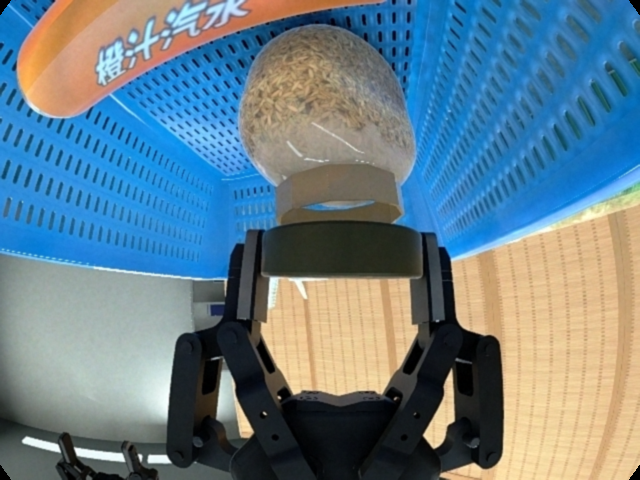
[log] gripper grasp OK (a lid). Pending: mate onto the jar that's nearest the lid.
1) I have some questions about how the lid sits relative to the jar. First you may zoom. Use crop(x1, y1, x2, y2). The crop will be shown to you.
crop(200, 100, 440, 340)
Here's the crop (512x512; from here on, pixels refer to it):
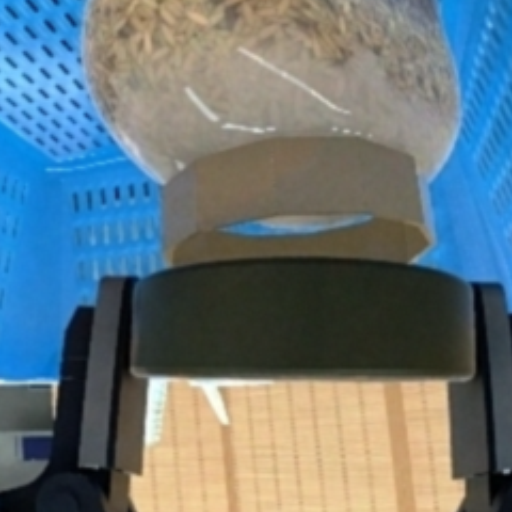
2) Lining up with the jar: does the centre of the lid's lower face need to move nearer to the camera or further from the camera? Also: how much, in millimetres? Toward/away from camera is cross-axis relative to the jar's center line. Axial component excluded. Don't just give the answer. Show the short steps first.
Leading end at (303, 291), jar at (299, 257)
Gap along the axis ≈ 9.1 mm
Pushed straight on, it lands at (299, 246)
Its miss has a component of 10.8 px nearer to the camera
Scale that way ≈ 1.28 px/mm
Offset = 10.8 / 1.28 = 8.4 mm
Answer: 8.4 mm further
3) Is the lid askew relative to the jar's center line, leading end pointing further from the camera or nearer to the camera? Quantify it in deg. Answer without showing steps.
2° nearer
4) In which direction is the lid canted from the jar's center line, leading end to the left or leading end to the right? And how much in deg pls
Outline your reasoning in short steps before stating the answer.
Leading end at (303, 291)
10 mm back along its center line: (303, 342)
If it were straight, that would be at (307, 342)
The difference has a component of 4.2 px to the left
At about 5.16 px/mm, that's 4.2 / 5.16 = 0.8 mm
Its rear end leans asin(0.8 / 10) = 5° that way, so its leading end points to the right
Answer: 5° right
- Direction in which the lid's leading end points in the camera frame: [0.02, -0.99, 0.15]
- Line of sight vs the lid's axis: 81°
